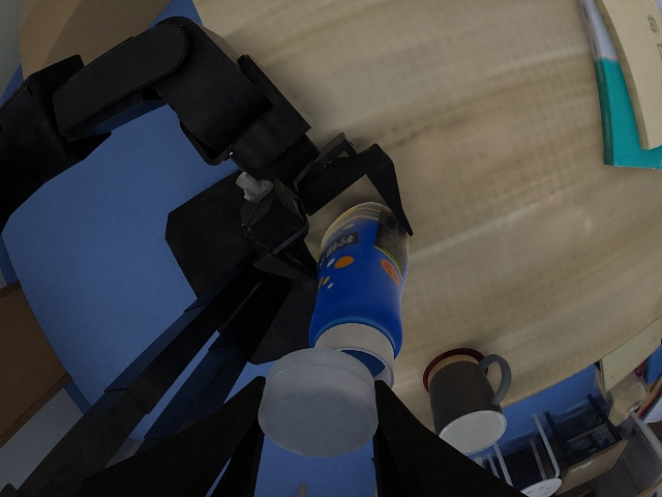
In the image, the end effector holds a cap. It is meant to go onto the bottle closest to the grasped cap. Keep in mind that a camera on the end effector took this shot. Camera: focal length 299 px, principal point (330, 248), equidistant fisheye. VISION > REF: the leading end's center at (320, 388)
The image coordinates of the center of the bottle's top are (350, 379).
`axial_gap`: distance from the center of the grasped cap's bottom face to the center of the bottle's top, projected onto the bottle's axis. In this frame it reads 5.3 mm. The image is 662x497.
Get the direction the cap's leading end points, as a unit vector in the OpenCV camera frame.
[0.02, -0.31, 0.95]
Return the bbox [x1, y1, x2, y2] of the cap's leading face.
[267, 346, 374, 420]
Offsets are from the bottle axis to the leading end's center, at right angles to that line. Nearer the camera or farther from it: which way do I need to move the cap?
Nearer the camera.
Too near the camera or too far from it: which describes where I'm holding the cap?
Too far from it.
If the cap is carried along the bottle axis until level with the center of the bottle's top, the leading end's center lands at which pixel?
(322, 379)
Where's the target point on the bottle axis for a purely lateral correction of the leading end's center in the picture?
(349, 389)
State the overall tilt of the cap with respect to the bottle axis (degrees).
6 degrees
